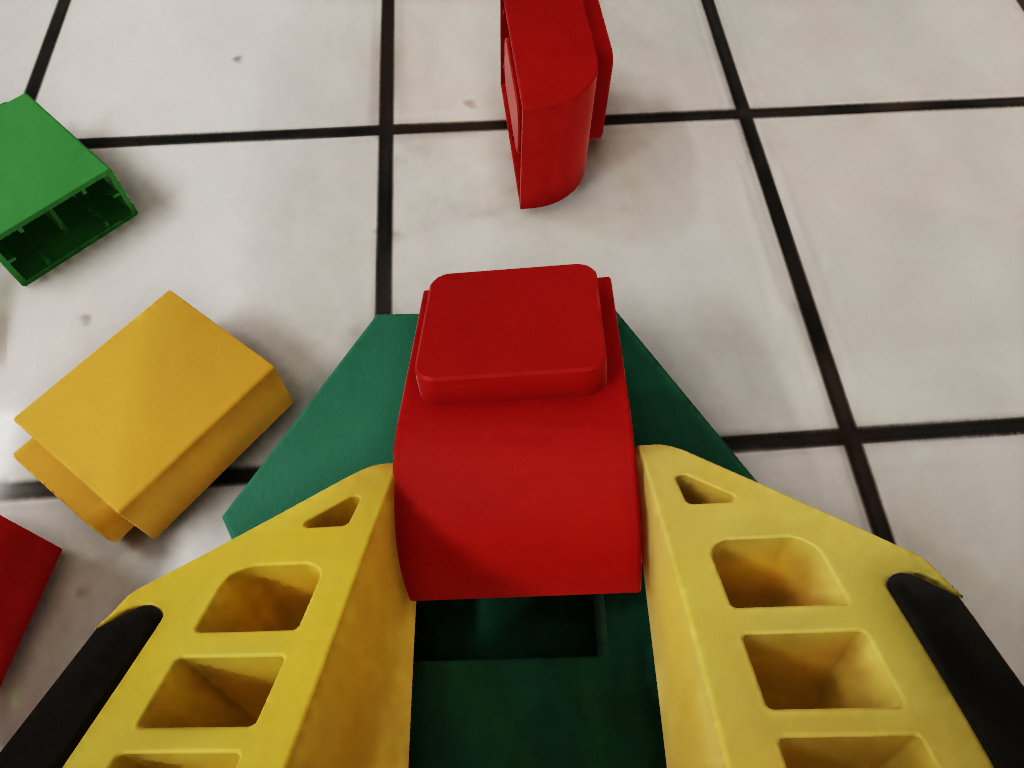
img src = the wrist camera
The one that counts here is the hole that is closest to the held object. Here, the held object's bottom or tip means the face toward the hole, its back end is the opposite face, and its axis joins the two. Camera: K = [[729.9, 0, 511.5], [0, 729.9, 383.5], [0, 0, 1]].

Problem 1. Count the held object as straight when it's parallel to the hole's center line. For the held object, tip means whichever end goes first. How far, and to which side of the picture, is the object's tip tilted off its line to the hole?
7° to the right
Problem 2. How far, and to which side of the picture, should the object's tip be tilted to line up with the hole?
7° to the left
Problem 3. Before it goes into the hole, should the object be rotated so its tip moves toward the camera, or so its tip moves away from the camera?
It should be rotated so its tip moves away from the camera.
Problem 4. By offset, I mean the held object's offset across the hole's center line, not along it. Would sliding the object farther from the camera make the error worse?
Yes
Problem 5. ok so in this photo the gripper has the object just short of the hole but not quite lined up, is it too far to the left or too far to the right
too far to the right
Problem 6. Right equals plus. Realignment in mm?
-4 mm
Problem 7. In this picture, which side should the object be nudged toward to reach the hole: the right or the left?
It should be nudged toward the left.
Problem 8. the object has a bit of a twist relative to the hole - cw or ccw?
cw
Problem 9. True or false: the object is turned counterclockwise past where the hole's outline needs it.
False
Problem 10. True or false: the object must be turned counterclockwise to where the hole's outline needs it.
True
